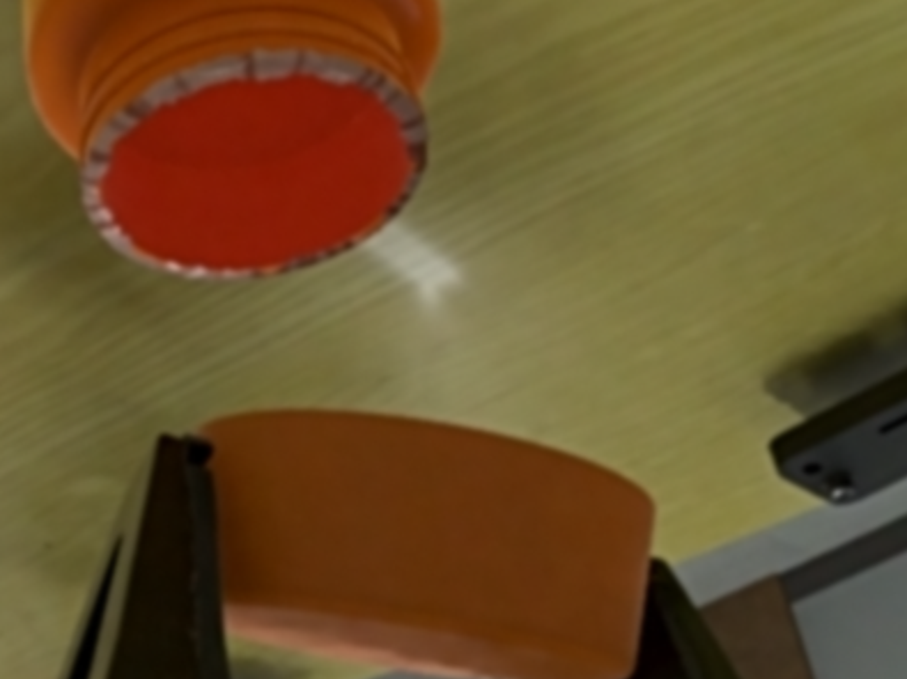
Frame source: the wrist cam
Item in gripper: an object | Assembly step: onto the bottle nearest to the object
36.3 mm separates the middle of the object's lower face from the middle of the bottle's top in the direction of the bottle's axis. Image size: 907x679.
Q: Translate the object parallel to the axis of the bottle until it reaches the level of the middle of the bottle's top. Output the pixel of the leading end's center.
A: (361, 213)
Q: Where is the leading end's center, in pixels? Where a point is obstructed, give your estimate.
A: (423, 480)
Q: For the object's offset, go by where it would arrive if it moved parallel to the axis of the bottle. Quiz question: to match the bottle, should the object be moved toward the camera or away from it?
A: Toward it
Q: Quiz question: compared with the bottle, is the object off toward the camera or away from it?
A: Away from it
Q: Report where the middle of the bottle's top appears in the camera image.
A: (259, 179)
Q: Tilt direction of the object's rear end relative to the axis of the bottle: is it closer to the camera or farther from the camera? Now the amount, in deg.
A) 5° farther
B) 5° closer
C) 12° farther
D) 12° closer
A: C
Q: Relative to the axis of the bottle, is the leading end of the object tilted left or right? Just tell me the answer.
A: Right
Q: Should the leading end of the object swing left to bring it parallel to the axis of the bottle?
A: Yes
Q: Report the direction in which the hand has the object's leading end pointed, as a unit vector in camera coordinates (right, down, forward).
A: [0.15, -0.96, 0.26]
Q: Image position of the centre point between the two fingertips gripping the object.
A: (412, 536)
